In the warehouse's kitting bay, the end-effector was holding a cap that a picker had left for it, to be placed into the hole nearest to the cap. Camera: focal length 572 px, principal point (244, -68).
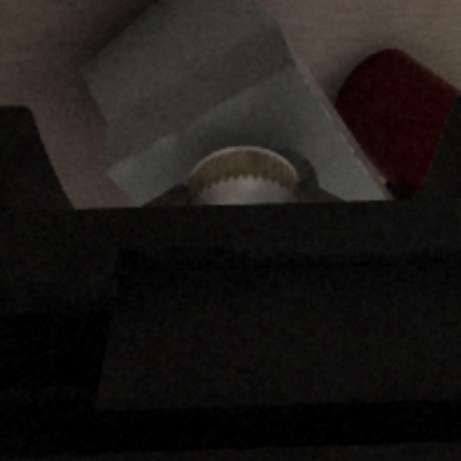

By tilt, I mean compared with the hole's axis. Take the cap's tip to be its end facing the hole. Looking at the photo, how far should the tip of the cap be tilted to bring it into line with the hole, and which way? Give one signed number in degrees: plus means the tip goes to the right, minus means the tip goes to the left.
-7.6°
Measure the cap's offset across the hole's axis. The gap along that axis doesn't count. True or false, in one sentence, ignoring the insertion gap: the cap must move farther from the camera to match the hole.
True, it must move farther from the camera.
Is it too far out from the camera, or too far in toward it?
Too far in toward the camera, 14.7 mm.
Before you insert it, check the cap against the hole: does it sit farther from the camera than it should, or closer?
Closer
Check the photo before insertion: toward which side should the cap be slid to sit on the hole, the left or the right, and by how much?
The right, 4.1 mm
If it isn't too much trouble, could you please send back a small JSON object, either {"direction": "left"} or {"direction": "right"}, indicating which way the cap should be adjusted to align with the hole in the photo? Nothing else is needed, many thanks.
{"direction": "right"}
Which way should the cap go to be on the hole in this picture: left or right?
right
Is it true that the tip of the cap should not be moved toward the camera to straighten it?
No
